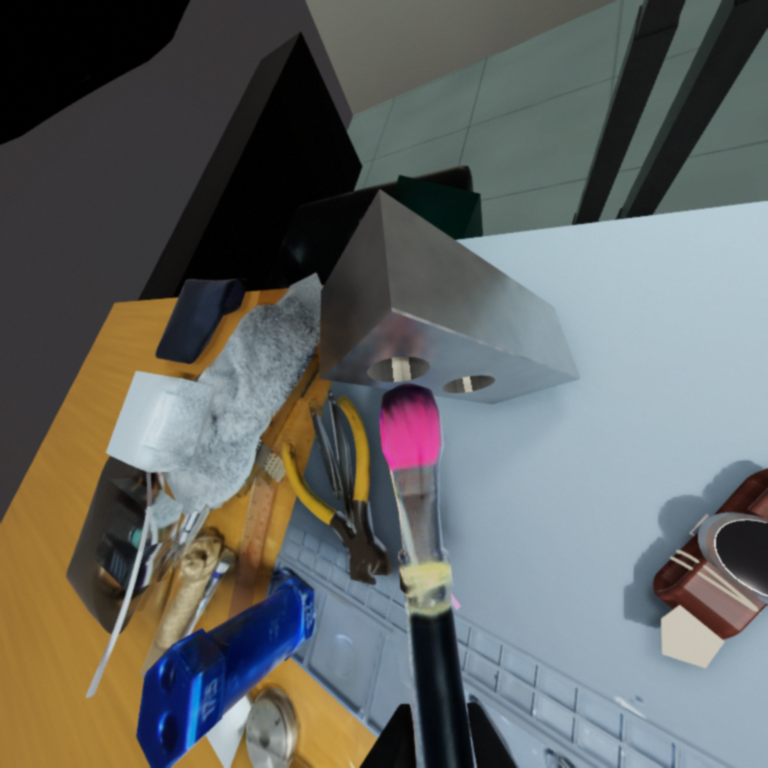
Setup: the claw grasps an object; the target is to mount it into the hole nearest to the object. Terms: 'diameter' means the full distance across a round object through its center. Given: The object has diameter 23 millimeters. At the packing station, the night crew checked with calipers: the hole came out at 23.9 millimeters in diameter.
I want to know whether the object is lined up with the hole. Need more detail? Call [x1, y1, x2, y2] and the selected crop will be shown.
[100, 280, 520, 700]
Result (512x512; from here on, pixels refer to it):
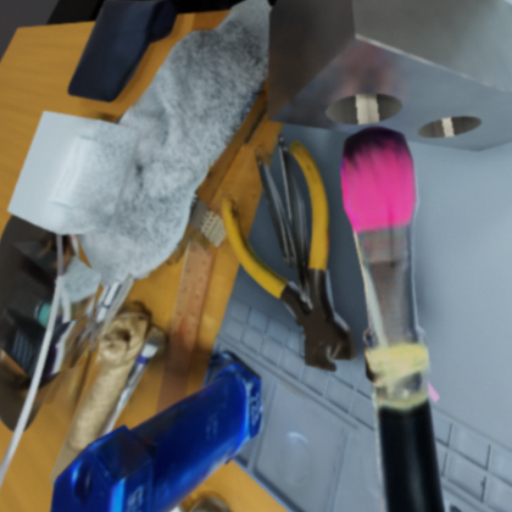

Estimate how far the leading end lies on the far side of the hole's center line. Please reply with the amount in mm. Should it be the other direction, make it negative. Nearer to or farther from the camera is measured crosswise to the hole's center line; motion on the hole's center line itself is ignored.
6.7

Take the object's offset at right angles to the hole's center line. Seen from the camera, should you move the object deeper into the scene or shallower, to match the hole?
Shallower

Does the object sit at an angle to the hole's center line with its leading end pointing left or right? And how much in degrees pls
1° right

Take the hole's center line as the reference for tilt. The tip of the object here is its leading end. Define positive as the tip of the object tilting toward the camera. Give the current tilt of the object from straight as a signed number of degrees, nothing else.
-2
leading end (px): (373, 130)
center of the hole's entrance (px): (364, 111)
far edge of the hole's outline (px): (365, 124)
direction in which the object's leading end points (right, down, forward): [-0.06, -0.92, 0.38]
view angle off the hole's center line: 67°
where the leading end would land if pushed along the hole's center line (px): (372, 117)
